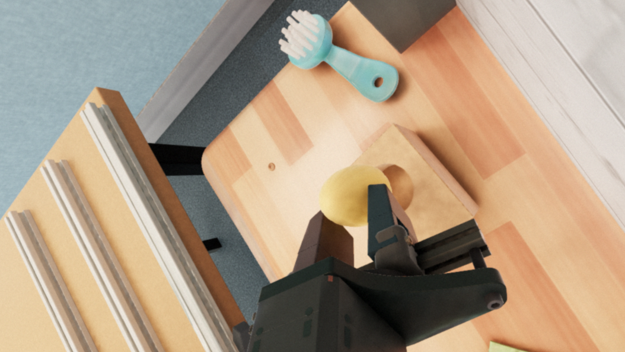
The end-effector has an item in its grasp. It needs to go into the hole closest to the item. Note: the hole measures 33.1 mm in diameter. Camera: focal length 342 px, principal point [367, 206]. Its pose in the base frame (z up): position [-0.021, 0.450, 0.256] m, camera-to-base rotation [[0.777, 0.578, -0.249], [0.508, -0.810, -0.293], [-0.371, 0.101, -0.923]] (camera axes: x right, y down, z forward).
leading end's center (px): [363, 194]
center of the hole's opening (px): [387, 190]
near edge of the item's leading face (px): [392, 189]
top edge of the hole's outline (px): [382, 163]
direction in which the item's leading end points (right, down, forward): [0.32, -0.09, 0.94]
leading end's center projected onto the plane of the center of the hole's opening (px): [382, 191]

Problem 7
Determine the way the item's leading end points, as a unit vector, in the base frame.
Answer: [-0.04, -0.04, -1.00]

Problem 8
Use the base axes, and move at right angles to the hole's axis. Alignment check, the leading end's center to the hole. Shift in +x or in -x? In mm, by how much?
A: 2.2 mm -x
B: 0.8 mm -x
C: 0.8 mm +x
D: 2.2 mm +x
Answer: D

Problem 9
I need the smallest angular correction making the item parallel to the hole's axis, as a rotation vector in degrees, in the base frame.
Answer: [2, -2, 0]

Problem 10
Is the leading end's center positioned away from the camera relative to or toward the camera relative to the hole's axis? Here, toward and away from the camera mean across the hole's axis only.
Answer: away

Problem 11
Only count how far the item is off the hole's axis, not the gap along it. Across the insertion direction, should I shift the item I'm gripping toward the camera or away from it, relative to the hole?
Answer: I should shift it toward the camera.

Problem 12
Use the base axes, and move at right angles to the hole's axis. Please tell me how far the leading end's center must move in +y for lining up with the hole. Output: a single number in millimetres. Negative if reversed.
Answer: 2.1

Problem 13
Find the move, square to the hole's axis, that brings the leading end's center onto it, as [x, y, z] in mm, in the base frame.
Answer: [2.2, 2.1, 0.0]

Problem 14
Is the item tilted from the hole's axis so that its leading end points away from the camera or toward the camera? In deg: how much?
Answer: 3.1 degrees away

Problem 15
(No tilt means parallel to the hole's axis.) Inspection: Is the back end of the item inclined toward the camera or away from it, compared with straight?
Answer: The back end is inclined 3.1° toward the camera.
